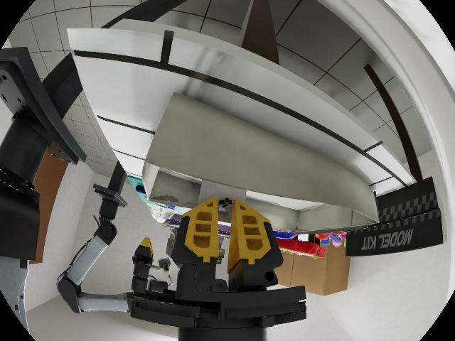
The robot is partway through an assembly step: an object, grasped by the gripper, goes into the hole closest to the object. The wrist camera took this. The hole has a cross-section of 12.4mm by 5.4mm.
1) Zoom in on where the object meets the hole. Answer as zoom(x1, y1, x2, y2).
zoom(160, 150, 260, 250)
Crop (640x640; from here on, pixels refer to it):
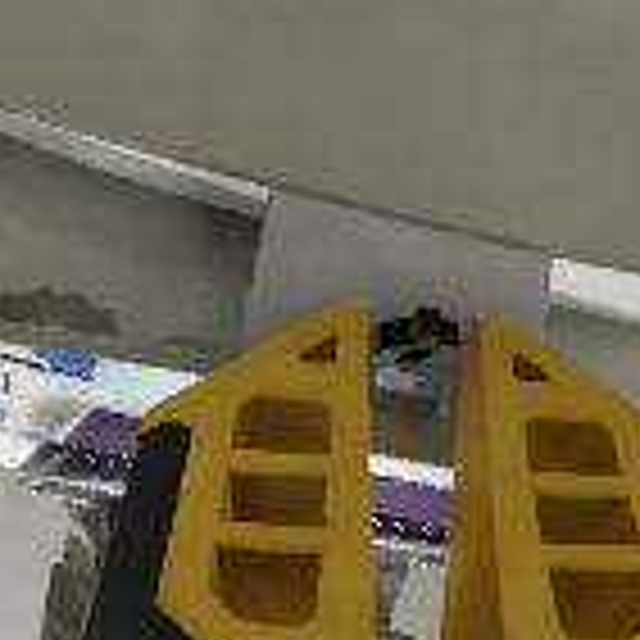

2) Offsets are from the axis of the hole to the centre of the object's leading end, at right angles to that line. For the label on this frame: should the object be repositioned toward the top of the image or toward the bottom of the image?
Bottom

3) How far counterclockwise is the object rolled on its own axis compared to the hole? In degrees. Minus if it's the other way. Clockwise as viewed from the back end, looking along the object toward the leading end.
13

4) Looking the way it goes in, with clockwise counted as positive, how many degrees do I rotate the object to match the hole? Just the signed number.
+13

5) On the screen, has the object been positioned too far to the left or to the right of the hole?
It has been positioned too far to the left.

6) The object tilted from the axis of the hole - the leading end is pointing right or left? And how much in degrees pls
0°

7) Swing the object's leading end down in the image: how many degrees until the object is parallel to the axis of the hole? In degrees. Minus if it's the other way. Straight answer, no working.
-1
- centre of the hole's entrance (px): (414, 392)
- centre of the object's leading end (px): (401, 360)
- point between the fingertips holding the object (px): (414, 334)
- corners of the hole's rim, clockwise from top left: (377, 367), (456, 383), (450, 416), (371, 401)
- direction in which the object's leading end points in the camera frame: [-0.18, 0.40, 0.90]
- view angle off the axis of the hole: 14°
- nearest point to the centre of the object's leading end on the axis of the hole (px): (424, 382)
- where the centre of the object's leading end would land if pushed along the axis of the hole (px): (392, 371)
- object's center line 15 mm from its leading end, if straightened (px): (417, 337)
